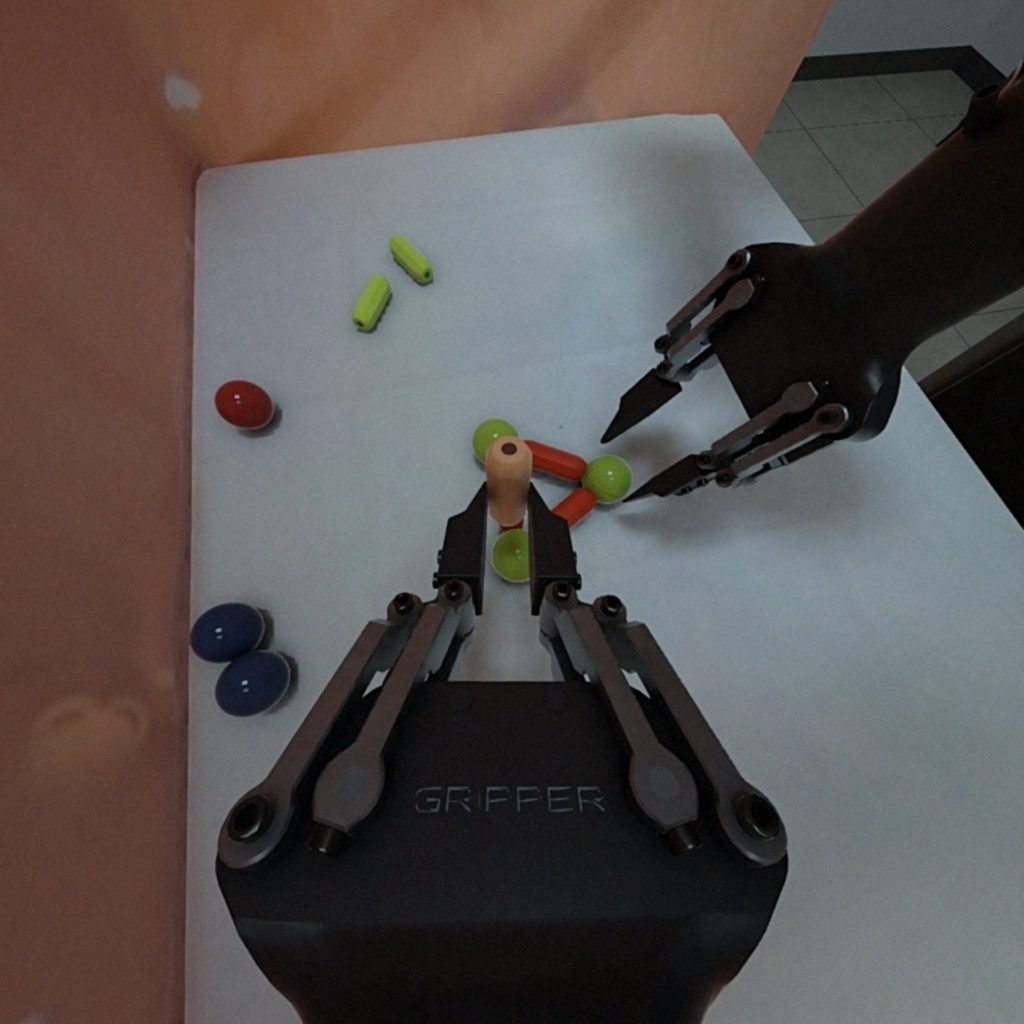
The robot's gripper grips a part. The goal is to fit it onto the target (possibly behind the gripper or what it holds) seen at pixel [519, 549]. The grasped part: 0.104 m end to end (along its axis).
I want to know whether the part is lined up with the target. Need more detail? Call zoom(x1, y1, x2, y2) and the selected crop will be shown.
zoom(460, 500, 560, 600)
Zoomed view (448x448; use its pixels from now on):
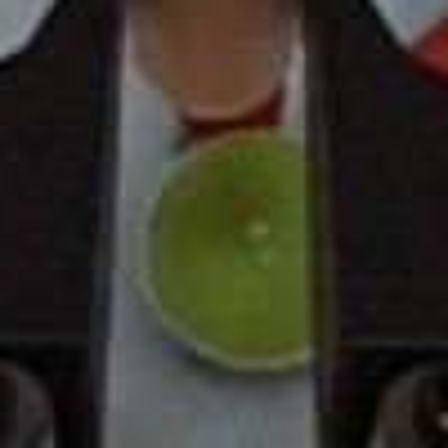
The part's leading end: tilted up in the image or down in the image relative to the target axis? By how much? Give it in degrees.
down, 11°
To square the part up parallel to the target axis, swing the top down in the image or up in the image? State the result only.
down
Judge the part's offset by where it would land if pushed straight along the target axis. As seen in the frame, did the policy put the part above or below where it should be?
Above
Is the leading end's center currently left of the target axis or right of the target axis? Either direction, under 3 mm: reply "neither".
left
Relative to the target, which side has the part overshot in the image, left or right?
Left
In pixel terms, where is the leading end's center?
x=209, y=166
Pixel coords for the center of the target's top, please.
x=264, y=222
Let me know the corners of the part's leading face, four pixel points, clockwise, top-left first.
x=92, y=162, x=213, y=63, x=326, y=170, x=205, y=276
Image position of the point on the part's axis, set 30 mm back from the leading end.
x=212, y=50
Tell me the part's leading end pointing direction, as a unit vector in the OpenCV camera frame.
[-0.02, 0.48, 0.88]
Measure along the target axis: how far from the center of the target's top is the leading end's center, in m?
Can't tell exactly when looking along the axis: probably 0.0050 to 0.0280 m. A side view would help.
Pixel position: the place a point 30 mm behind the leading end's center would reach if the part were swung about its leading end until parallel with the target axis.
x=215, y=98
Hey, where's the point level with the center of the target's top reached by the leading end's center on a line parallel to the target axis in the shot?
x=207, y=198
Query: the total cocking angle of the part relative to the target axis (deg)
11°
